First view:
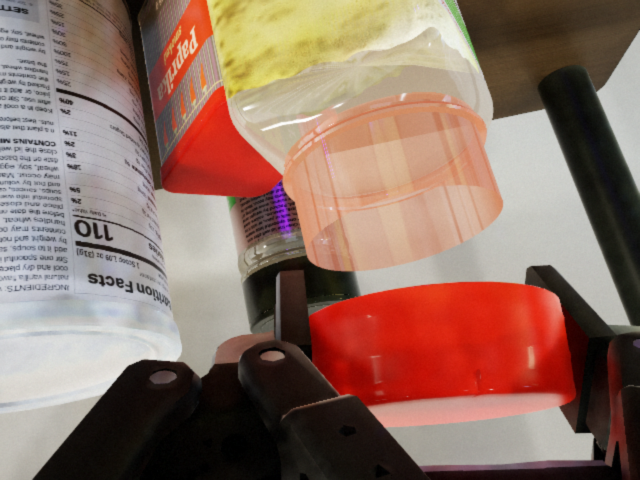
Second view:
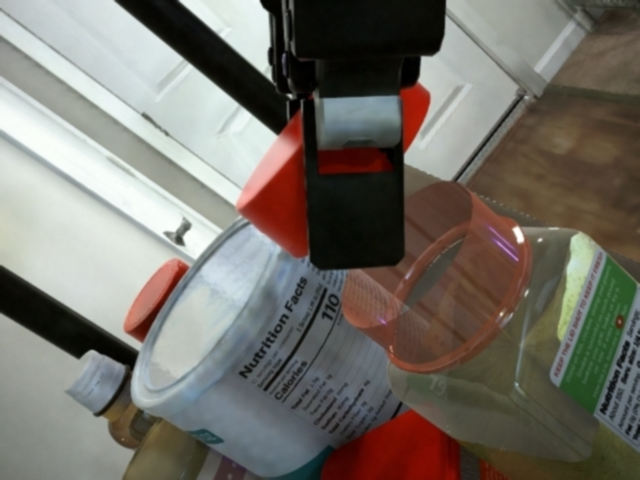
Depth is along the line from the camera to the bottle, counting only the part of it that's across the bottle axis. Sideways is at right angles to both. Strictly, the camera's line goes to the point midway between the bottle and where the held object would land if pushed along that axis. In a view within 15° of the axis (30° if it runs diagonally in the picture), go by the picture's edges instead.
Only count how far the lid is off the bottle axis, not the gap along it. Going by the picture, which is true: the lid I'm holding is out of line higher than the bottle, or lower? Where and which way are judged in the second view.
higher

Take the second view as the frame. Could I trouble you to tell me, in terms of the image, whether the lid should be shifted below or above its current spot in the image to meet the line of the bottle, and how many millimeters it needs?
Below, 8.3 mm

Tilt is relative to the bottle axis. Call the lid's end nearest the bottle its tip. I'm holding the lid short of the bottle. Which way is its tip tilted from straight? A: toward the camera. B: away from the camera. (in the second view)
A

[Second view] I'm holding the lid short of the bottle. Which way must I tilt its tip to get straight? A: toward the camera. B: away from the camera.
B
